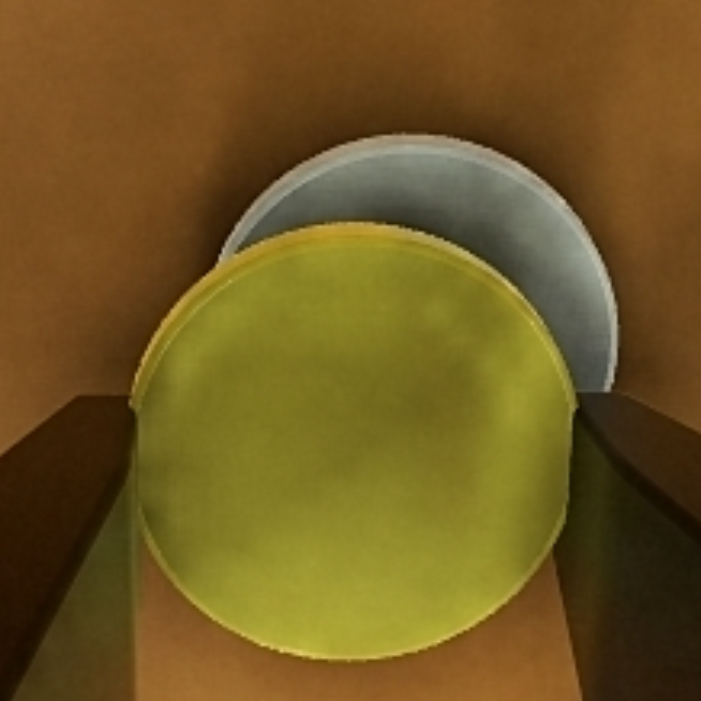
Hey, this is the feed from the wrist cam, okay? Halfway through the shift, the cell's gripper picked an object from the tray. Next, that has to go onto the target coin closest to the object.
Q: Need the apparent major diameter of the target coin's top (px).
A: 420 px

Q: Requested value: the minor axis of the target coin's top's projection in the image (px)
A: 391 px

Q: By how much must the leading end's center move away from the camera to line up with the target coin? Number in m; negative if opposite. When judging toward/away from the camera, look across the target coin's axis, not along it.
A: -0.0025

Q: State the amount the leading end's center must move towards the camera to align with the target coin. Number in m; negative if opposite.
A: 0.0025

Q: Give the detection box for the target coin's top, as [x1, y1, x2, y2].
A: [200, 144, 621, 537]

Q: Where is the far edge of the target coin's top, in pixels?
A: (424, 538)

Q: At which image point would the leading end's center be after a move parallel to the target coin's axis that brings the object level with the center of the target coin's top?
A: (348, 386)

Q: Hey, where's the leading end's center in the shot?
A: (349, 435)

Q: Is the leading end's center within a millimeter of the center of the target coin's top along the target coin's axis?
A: no

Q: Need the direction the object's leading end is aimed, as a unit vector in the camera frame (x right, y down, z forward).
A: [-0.02, -0.26, 0.96]

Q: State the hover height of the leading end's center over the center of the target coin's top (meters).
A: 0.0086 m

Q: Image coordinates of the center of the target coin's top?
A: (409, 347)

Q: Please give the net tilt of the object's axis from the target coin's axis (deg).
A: 4 deg
